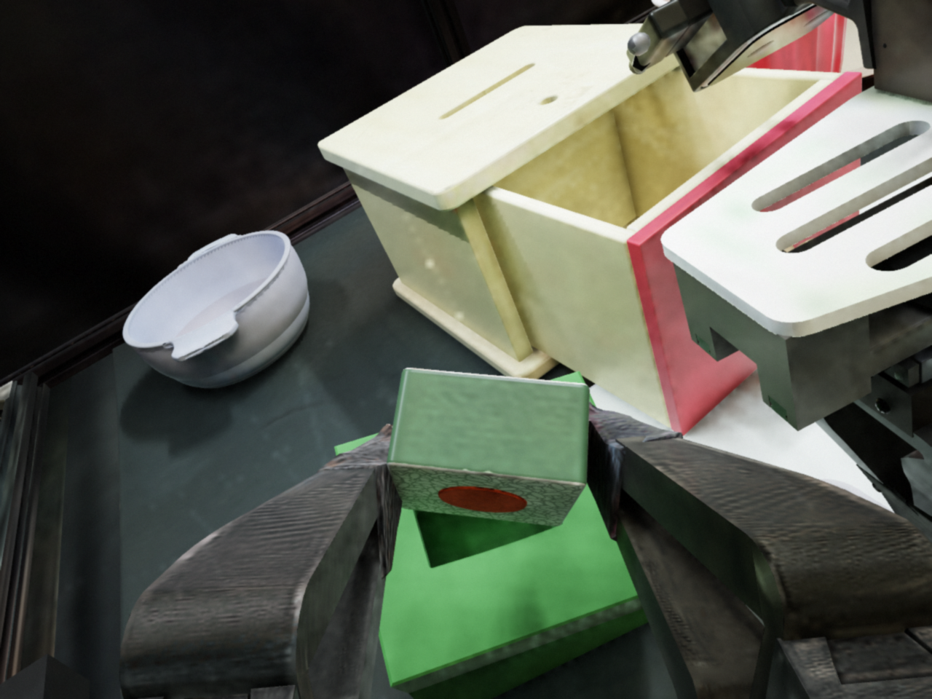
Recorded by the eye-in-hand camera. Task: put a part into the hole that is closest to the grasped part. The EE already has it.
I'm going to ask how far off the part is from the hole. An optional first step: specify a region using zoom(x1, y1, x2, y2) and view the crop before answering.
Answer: zoom(350, 340, 670, 660)
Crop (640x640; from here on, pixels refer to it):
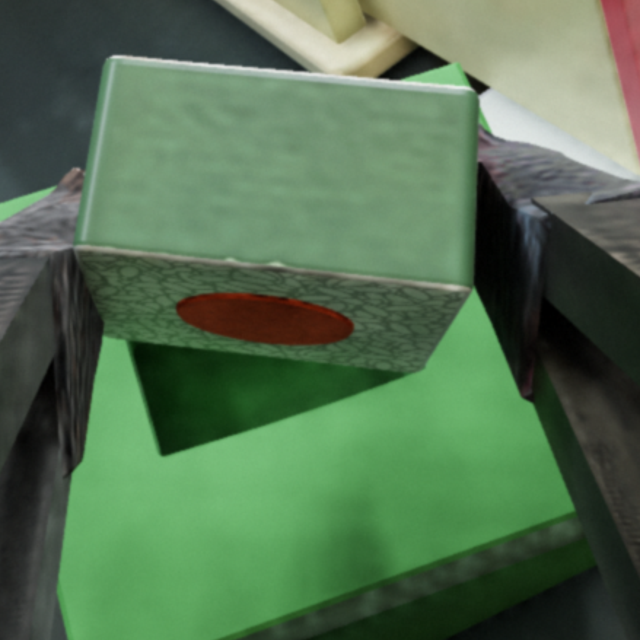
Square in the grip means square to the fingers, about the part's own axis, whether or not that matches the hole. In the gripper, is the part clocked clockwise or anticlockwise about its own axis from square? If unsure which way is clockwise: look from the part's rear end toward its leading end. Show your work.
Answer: Across its leading end, its midline runs from (114, 250) to (425, 283)
Square in the fingers, that would run from (112, 278) to (424, 254)
So it's rolled about 11° clockwise
Final answer: Clockwise
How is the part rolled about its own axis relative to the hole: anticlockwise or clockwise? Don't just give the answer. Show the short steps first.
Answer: Across its leading end, its midline runs from (114, 250) to (425, 283)
Matched to the hole, that would run from (118, 315) to (415, 219)
So it's rolled about 24° clockwise
Final answer: Clockwise
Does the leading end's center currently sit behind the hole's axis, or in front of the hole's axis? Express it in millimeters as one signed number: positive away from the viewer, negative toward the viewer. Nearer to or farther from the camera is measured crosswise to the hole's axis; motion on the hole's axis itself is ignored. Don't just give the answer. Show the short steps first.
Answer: Leading end at (269, 266), hole at (270, 335)
Gap along the axis ≈ 29.5 mm
Pushed straight in, it lands at (271, 337)
Its miss has a component of 1.9 px toward the viewer
Scale that way ≈ 7.12 px/mm
Offset = 1.9 / 7.12 = 0.3 mm
Final answer: -0.3
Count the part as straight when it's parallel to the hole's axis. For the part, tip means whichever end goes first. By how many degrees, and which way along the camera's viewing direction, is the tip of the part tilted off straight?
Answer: 4° away from the camera
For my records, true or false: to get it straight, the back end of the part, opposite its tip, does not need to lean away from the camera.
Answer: False
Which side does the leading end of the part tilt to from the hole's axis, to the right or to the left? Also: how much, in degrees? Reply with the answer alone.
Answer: Left, 1°
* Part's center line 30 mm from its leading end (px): (273, 187)
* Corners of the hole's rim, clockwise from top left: (114, 301), (370, 219), (431, 369), (160, 461)
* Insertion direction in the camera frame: [0.03, 0.50, 0.87]
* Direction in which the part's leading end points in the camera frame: [0.01, 0.43, 0.90]
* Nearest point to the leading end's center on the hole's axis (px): (268, 264)
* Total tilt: 4°
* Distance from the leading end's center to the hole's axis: 0.3 mm
